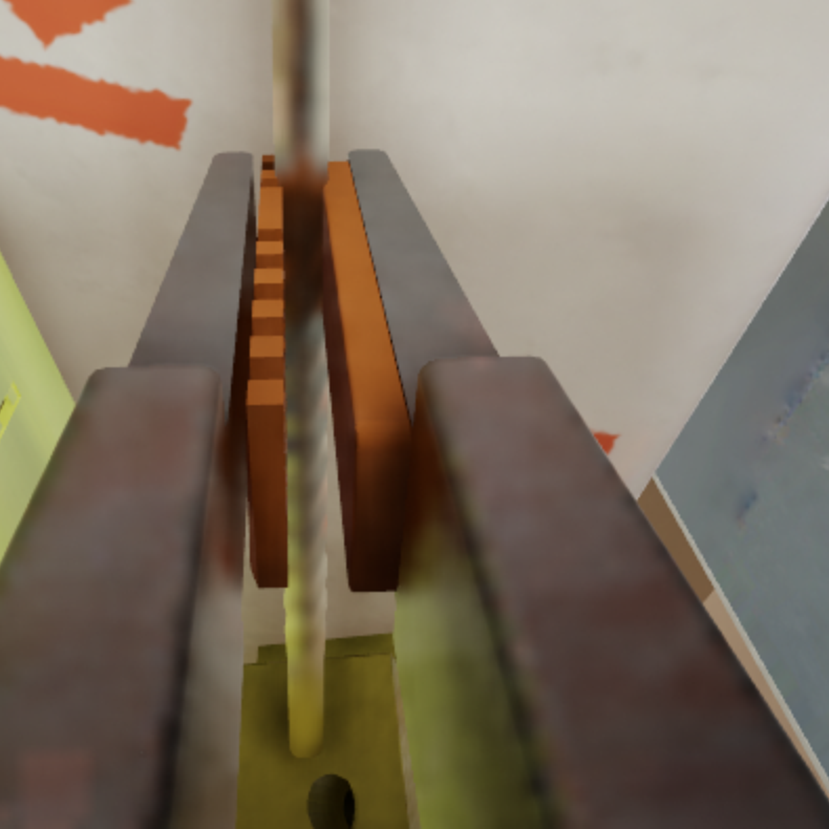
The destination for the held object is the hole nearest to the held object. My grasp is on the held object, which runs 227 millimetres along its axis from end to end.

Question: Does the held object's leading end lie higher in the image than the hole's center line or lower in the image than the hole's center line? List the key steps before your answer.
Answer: Leading end at (306, 741), hole at (331, 805)
Gap along the axis ≈ 3.3 mm
Pushed straight in, it lands at (310, 743)
Its miss has a component of 62.3 px toward the top of the picture
Scale that way ≈ 8.33 px/mm
Offset = 62.3 / 8.33 = 7.5 mm
Final answer: higher

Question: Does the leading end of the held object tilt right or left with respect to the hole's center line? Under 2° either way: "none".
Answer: left

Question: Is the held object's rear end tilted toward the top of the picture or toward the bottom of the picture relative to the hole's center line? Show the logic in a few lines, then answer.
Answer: Leading end at (306, 741)
50 mm back along its center line: (305, 509)
If it were straight, that would be at (211, 697)
The difference has a component of 193.3 px toward the top of the picture
At about 9.89 px/mm, that's 193.3 / 9.89 = 19.5 mm
Its rear end leans asin(19.5 / 50) = 23° that way, so its leading end points toward the bottom of the picture
Final answer: up

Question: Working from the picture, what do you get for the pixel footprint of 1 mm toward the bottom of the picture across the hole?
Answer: 8.8
